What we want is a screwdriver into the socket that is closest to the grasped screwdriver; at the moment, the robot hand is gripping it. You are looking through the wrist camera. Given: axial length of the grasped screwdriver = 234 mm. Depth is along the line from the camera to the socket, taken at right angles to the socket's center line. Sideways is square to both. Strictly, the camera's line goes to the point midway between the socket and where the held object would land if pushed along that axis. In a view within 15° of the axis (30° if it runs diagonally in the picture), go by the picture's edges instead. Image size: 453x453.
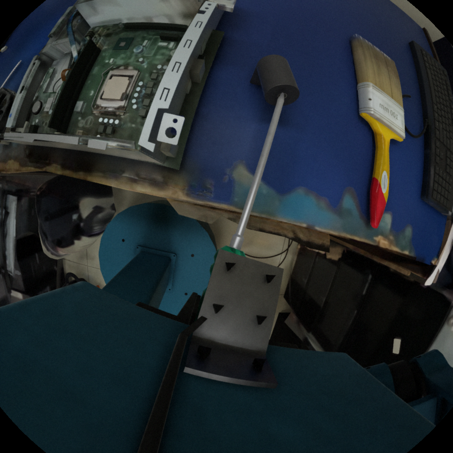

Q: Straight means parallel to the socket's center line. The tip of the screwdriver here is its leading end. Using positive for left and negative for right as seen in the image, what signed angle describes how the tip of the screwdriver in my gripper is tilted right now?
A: -22.1°
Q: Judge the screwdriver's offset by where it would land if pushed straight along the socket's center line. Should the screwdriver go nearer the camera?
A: No
